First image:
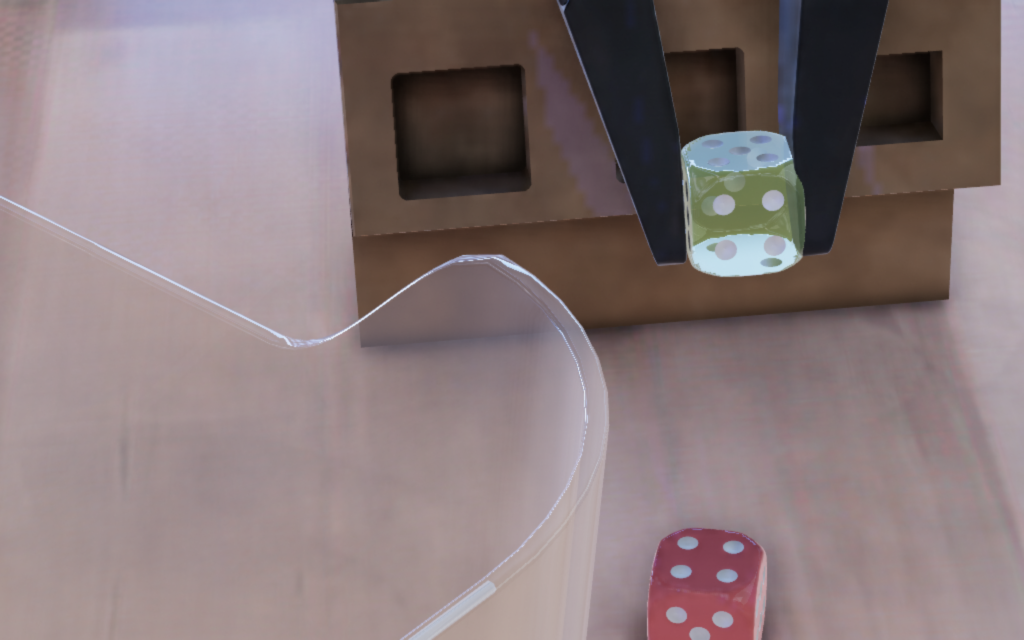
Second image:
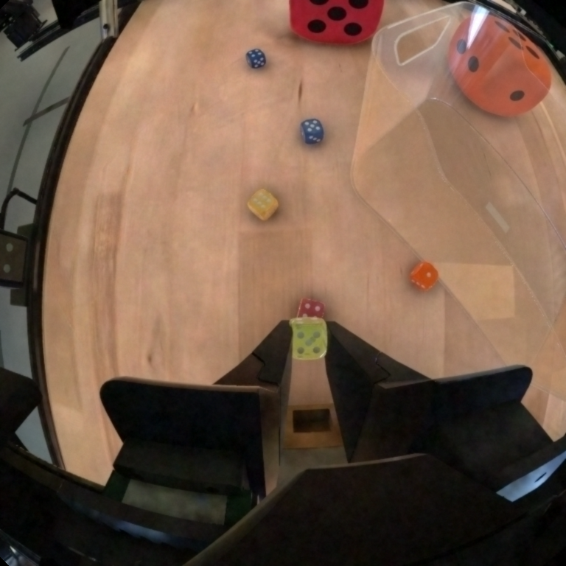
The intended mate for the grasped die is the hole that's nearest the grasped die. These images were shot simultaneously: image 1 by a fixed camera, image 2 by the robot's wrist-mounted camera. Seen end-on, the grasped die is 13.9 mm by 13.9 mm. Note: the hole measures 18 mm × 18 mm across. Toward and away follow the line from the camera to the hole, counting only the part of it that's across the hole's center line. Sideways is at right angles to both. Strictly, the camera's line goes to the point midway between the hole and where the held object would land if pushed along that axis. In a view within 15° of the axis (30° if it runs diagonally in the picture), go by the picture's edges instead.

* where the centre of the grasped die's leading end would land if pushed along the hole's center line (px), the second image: (307, 423)
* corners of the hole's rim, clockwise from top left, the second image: (292, 410), (329, 408), (334, 430), (293, 432)
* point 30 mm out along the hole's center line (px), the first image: (710, 188)
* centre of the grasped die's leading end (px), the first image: (734, 181)
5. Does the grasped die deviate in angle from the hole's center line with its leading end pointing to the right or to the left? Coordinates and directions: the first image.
right
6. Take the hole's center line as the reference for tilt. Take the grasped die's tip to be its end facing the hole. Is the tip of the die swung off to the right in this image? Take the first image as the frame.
Yes.
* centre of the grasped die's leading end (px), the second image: (307, 354)
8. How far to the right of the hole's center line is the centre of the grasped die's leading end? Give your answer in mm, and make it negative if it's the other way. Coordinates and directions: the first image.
3.1
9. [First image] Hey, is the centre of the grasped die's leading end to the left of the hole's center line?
no
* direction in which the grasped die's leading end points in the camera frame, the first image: [-0.06, -0.42, 0.91]
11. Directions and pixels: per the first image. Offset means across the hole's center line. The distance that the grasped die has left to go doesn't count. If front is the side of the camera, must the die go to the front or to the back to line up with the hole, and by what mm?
To the back, 1.4 mm.
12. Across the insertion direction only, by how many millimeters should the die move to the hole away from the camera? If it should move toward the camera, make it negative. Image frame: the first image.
+1.4 mm
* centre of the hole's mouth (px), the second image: (312, 420)
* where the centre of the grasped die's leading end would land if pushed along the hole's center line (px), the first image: (697, 97)
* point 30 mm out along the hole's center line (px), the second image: (312, 362)
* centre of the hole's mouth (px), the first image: (679, 115)
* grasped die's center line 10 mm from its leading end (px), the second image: (307, 330)
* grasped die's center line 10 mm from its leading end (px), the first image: (745, 212)
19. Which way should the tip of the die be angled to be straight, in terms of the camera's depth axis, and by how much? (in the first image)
Away from the camera, 3°
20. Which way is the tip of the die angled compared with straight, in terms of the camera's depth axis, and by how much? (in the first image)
Toward the camera, 3°
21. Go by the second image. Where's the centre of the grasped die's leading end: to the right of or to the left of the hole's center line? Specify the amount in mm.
left, 2.3 mm
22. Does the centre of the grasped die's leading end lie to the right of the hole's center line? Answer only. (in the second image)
no
